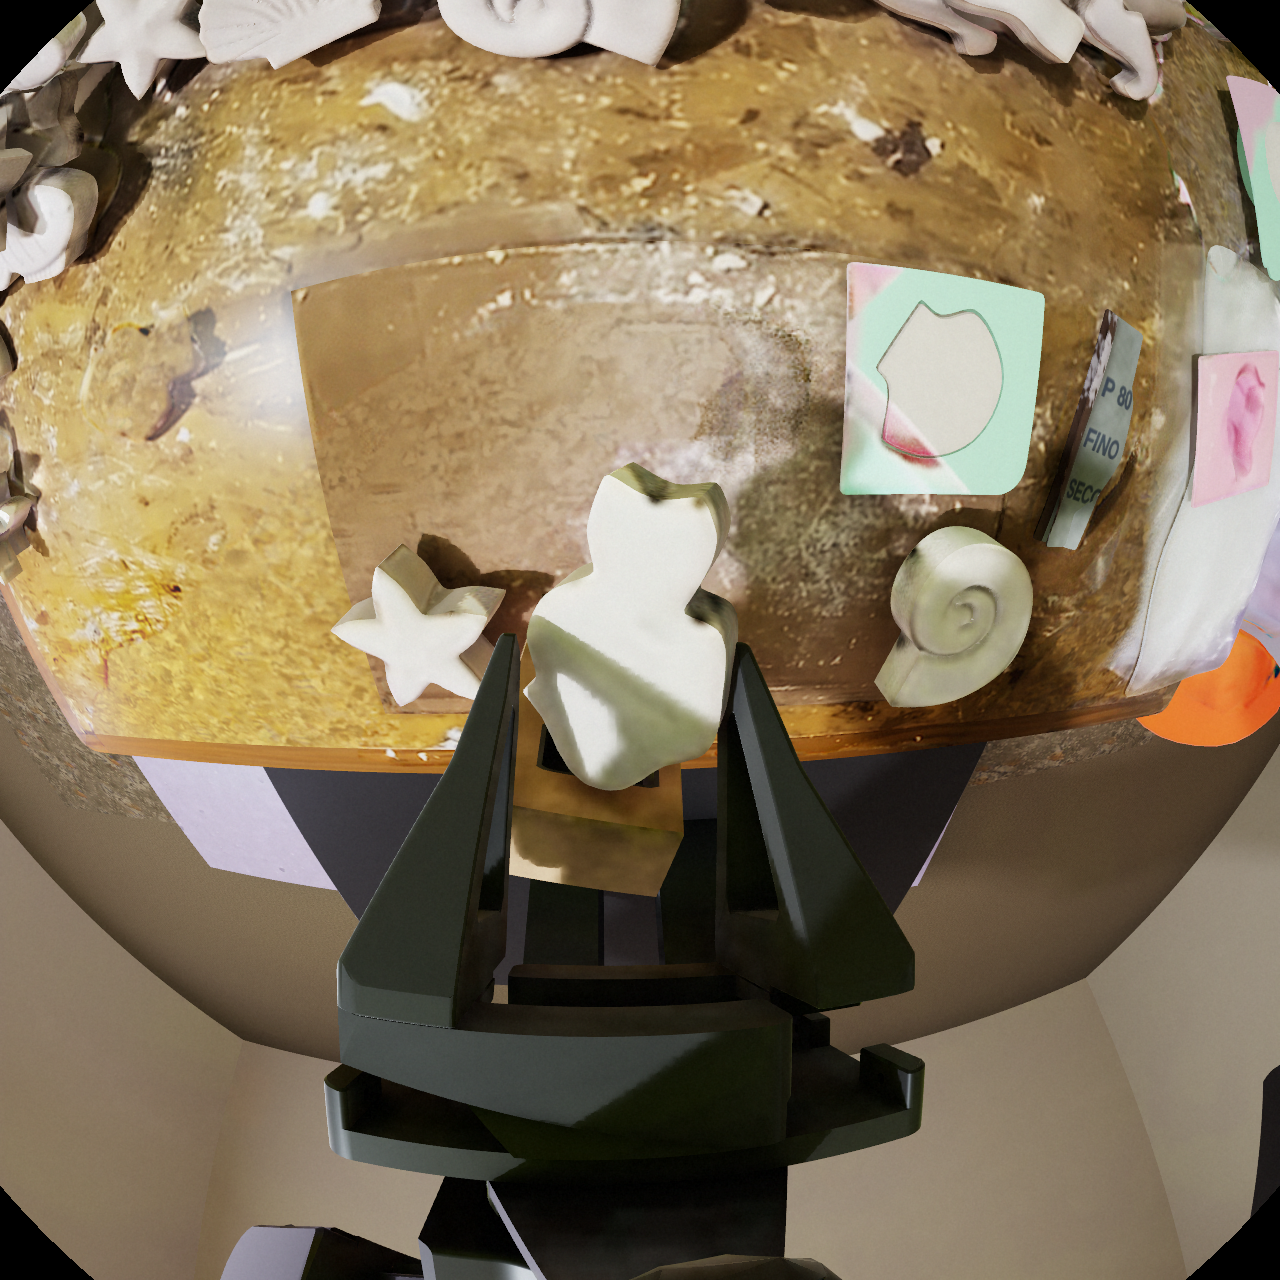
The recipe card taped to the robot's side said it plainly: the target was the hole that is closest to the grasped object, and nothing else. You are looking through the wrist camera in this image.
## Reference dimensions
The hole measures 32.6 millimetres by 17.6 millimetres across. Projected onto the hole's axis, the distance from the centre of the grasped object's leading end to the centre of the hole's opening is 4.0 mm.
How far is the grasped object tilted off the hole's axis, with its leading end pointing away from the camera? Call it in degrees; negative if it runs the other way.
1

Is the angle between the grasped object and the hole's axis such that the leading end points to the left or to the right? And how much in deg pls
1° left

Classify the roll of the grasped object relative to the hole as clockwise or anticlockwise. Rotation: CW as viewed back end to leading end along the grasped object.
Clockwise

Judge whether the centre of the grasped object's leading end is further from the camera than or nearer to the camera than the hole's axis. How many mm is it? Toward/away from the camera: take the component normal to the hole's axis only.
10 mm nearer

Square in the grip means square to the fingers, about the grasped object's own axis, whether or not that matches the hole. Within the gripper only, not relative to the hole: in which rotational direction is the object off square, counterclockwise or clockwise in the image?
Clockwise
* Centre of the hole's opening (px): (598, 755)
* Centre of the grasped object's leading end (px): (598, 769)
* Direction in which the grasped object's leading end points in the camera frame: [-0.22, 0.81, 0.55]
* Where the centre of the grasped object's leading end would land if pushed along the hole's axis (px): (596, 779)
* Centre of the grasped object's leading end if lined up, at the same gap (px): (601, 745)
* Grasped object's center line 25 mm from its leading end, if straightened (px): (615, 699)
